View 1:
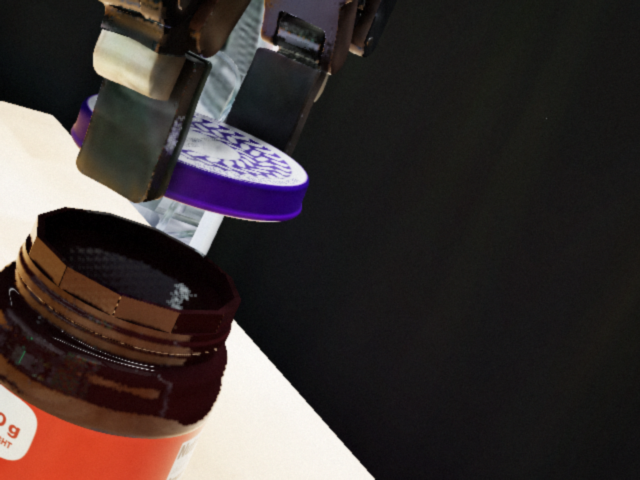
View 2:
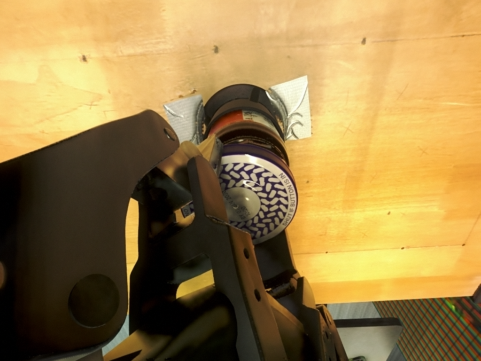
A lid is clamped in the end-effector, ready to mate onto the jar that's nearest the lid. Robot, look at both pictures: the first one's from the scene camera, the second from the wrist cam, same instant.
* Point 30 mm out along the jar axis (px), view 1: x=183, y=160
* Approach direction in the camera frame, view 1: [-0.42, 0.87, 0.25]

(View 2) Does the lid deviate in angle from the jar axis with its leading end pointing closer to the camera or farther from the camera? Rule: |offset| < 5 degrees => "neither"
neither
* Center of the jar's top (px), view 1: x=141, y=258
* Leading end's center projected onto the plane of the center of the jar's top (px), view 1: x=153, y=252

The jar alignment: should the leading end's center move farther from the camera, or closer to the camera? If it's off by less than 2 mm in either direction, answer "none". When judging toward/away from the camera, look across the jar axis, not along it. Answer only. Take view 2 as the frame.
Farther
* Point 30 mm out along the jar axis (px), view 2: x=249, y=209

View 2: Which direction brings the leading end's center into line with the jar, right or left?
Right

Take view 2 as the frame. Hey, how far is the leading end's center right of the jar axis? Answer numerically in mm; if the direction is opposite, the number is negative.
-5.8

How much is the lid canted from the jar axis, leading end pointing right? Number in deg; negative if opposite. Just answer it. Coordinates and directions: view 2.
1

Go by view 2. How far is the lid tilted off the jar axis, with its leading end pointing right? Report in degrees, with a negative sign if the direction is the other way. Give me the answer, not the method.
1
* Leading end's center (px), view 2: x=238, y=196
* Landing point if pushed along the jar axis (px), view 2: x=238, y=175
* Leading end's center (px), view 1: x=188, y=169
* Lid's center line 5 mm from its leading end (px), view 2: x=238, y=201
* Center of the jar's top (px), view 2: x=247, y=183
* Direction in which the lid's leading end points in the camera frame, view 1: [-0.36, 0.89, 0.27]
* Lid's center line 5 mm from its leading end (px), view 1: x=194, y=153

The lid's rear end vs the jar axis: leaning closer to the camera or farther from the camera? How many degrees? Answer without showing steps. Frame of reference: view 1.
Closer, 1 degree
